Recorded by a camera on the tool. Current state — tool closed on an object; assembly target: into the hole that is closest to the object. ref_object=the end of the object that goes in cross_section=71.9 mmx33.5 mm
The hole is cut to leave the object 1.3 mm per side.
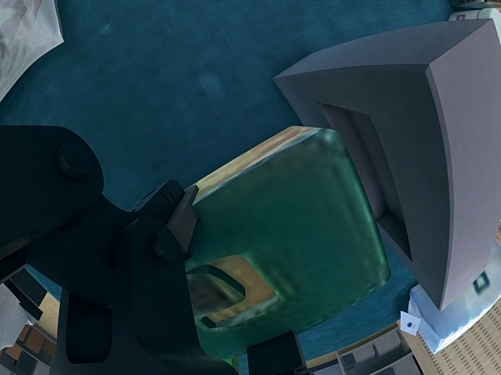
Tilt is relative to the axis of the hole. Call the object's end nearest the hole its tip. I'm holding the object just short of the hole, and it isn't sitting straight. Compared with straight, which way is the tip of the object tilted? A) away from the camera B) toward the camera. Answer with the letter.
A

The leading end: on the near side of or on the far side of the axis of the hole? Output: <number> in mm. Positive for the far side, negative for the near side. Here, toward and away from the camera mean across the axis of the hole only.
0

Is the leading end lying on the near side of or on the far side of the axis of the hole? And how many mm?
0 mm
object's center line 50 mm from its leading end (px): (246, 268)

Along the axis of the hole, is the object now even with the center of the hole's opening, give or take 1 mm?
no
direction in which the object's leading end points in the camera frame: [0.84, -0.54, -0.09]
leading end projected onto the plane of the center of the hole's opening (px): (374, 186)

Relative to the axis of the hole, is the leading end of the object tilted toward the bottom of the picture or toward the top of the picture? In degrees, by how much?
down, 0.6°

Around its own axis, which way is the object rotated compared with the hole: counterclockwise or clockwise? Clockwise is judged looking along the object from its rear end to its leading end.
counterclockwise

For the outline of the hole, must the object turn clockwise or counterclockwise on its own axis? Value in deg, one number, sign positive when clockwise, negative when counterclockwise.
7.7
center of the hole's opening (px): (375, 187)

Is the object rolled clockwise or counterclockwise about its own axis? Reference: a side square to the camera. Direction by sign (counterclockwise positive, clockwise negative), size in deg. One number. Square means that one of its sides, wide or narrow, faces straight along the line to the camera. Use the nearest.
-34.7
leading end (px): (352, 202)
